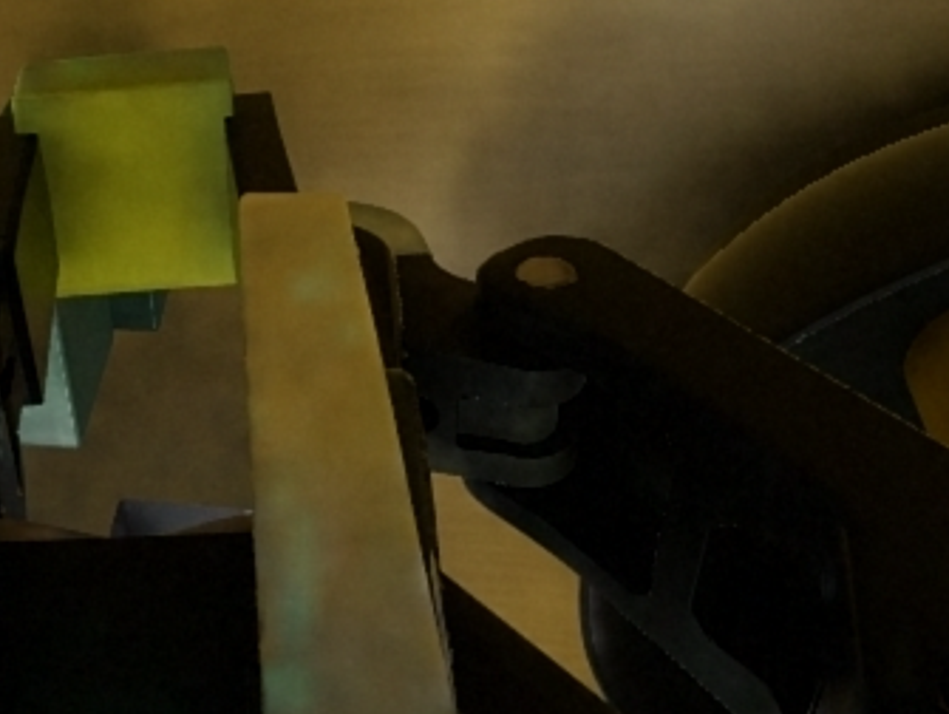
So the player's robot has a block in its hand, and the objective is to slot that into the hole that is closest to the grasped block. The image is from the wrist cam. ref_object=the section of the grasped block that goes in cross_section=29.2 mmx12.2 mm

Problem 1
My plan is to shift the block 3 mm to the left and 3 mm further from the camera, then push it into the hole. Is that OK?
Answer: No. That move goes the wrong way. Roll the block 11° clockwise, as seen from its tail end. Move the block 3 mm to the right and 3 mm further from the camera. Then guide it straight in.
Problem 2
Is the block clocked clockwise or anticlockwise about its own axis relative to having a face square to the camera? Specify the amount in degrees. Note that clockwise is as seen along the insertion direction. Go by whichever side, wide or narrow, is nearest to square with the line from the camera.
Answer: clockwise, 4°
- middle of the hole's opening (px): [199, 539]
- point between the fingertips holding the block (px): [132, 166]
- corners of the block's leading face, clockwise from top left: [52, 255], [237, 243], [243, 289], [45, 301]
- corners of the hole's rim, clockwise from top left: [120, 496], [297, 514], [290, 587], [100, 564]
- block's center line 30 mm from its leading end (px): [121, 88]
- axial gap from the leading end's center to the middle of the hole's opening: 61 mm
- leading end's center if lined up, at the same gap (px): [164, 258]
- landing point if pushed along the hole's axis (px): [183, 554]
